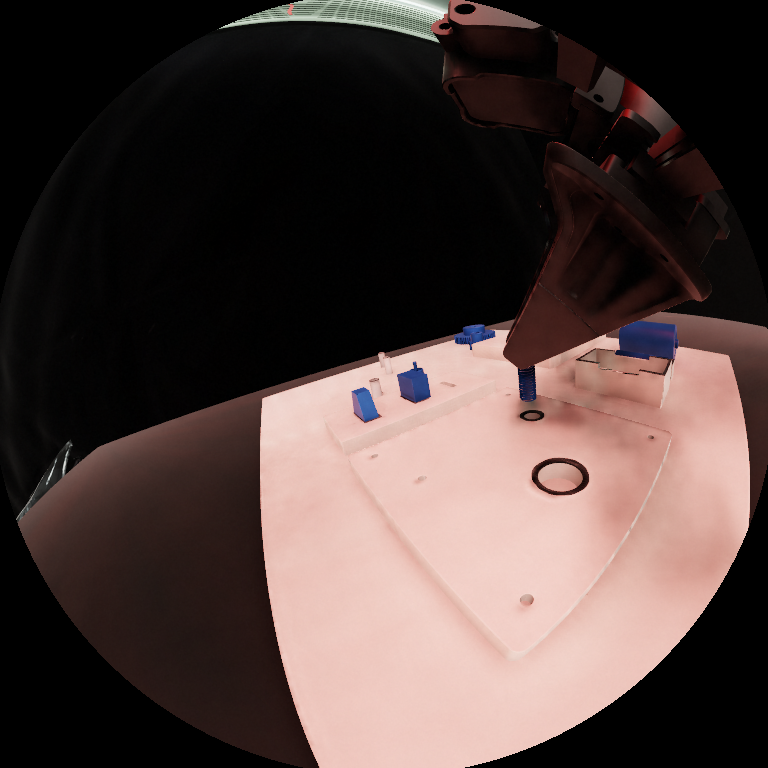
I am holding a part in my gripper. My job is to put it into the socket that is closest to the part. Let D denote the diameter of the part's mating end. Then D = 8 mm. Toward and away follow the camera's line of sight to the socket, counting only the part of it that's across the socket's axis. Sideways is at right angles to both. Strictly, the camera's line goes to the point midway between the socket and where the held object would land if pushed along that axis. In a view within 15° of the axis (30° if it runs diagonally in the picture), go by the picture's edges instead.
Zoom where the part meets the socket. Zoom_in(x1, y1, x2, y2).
zoom_in(460, 340, 580, 460)
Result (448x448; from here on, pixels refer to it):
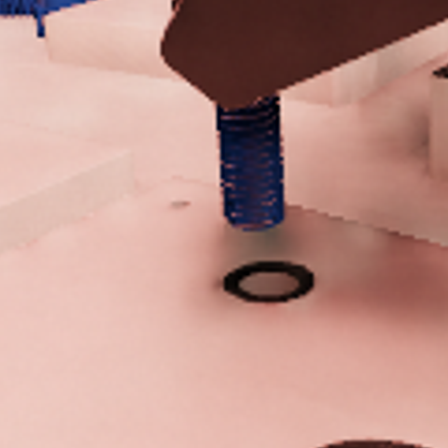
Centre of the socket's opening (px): (269,281)
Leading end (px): (253,215)
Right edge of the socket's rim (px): (300,280)
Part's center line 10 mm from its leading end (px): (249,140)
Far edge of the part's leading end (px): (253,199)
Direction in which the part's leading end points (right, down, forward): [0.27, 0.90, 0.35]
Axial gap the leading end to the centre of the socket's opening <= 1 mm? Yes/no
No
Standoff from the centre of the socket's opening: 0.014 m
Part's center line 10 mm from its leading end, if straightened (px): (251,137)
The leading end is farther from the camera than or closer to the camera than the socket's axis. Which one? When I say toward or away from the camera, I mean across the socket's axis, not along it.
Closer
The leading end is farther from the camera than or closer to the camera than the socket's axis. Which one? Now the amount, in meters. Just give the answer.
Closer, 0.010 m
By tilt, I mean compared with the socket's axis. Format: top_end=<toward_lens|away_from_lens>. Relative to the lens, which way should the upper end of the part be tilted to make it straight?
top_end=away_from_lens
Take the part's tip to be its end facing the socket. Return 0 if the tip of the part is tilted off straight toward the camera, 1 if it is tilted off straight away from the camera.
1
